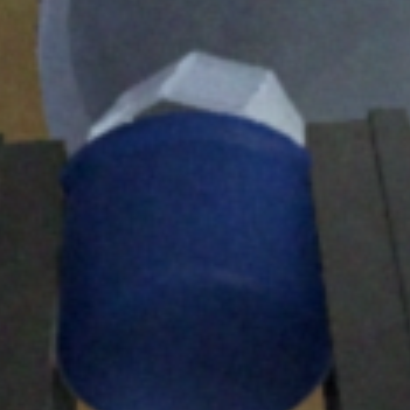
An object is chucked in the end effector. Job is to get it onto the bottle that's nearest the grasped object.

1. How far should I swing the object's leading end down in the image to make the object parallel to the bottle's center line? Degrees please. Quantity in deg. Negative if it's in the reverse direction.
+28
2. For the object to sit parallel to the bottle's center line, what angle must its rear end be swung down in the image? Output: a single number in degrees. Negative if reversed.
-28
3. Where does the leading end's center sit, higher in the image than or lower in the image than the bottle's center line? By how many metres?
0.0007 m higher
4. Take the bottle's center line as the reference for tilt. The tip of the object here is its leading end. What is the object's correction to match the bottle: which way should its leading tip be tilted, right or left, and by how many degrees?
Right, 13 degrees
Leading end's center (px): (189, 214)
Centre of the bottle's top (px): (181, 194)
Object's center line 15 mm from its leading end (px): (192, 312)
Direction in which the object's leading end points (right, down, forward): [0.01, -0.73, 0.68]
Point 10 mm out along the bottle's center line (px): (162, 220)
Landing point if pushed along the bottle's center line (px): (204, 191)
